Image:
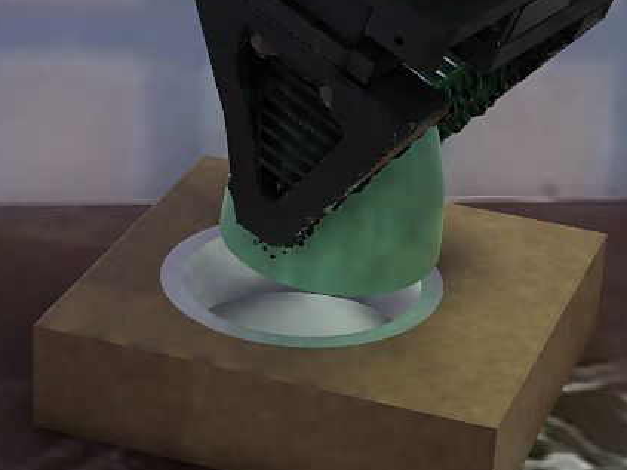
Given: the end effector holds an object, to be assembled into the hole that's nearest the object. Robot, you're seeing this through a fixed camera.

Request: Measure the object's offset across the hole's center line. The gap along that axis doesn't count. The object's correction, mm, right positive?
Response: -6.9 mm
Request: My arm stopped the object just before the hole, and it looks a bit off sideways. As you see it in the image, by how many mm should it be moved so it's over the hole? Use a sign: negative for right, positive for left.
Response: +6.9 mm
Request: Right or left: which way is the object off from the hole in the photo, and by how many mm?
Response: Right, 6.9 mm
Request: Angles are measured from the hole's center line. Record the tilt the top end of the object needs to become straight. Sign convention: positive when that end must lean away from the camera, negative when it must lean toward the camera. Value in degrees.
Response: 4°
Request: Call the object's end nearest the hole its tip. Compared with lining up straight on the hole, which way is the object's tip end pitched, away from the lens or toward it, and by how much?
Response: Away from the lens, 4°
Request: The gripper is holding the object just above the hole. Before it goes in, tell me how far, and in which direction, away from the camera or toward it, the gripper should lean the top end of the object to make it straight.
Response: 4 degrees, away from the camera
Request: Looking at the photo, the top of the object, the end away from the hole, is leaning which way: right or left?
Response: right
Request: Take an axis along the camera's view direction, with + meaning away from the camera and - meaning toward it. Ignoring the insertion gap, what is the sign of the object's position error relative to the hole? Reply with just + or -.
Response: +
